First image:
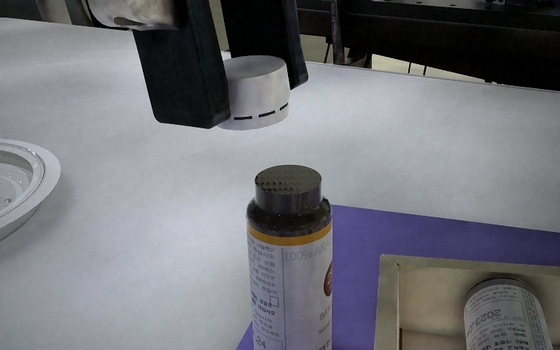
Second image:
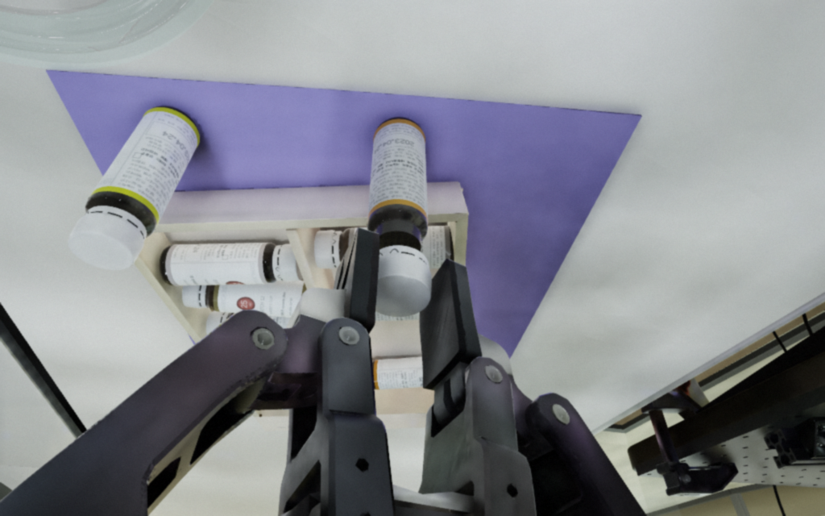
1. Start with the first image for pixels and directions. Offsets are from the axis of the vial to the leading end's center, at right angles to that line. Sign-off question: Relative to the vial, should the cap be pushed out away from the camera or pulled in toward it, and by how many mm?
In toward the camera, 3.5 mm

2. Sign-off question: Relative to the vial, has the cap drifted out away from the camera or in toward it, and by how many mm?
Out away from the camera, 3.5 mm

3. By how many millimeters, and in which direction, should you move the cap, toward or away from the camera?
3.5 mm toward the camera

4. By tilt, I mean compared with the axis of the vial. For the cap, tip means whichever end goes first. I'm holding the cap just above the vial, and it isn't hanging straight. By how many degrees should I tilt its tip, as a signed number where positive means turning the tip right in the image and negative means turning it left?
-4.2°

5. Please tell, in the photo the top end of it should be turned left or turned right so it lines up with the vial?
right

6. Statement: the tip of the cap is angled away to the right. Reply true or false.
true

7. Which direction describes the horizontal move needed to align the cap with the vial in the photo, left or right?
Right

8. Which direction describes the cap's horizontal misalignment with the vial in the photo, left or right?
Left
